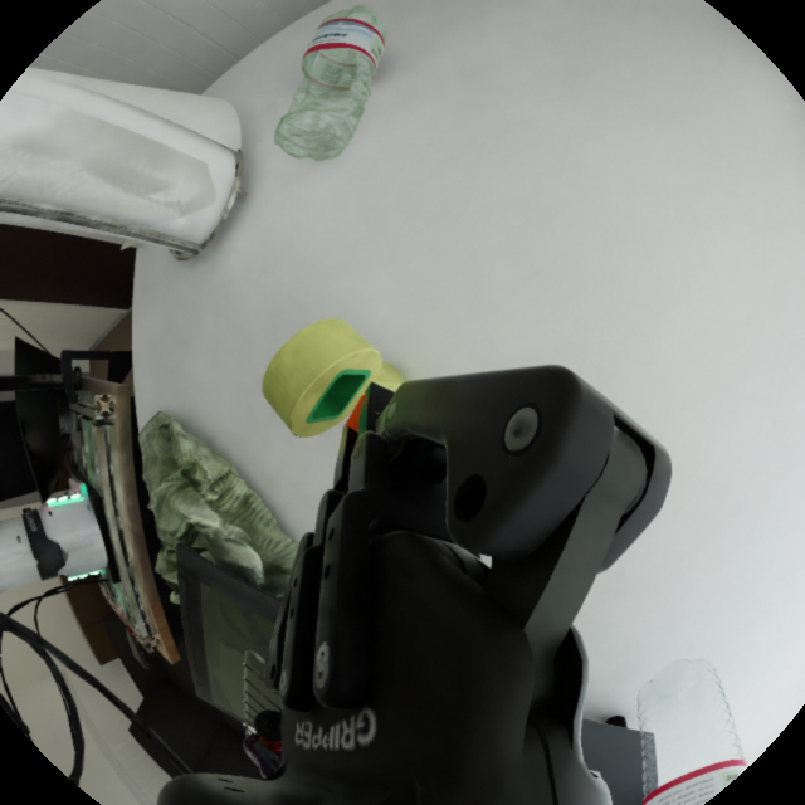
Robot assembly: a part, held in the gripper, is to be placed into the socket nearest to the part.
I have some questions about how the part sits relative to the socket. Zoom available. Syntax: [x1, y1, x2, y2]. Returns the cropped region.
[270, 310, 400, 440]
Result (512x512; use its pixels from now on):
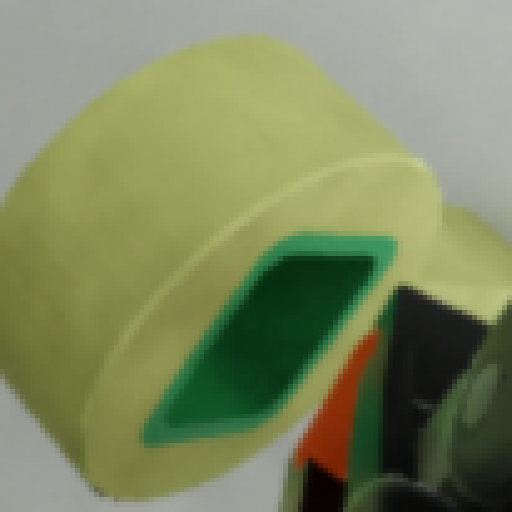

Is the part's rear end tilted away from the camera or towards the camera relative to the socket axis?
away

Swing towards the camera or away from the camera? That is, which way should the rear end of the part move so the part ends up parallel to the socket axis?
towards

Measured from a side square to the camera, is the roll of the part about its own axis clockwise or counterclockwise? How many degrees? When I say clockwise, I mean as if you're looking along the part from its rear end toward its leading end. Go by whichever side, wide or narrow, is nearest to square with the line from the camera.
30 degrees counterclockwise

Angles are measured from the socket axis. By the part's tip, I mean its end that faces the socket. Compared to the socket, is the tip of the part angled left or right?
Left.

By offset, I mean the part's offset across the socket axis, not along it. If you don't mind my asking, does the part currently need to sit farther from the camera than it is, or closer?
farther

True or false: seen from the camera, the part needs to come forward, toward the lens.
False

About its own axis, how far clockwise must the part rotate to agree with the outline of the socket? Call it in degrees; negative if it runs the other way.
8

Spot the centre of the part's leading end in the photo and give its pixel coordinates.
(348,376)

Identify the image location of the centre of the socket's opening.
(271,340)

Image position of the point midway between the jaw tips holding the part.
(427,411)

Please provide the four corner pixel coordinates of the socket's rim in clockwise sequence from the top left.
(274,253), (386,255), (270,413), (151,432)

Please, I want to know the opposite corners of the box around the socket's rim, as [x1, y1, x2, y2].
[151, 253, 386, 432]

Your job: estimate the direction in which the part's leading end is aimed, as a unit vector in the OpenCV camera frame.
[-0.82, -0.57, 0.06]

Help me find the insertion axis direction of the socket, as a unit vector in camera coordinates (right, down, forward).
[-0.69, -0.67, 0.27]

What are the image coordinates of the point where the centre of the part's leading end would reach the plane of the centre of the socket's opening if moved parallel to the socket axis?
(286,310)
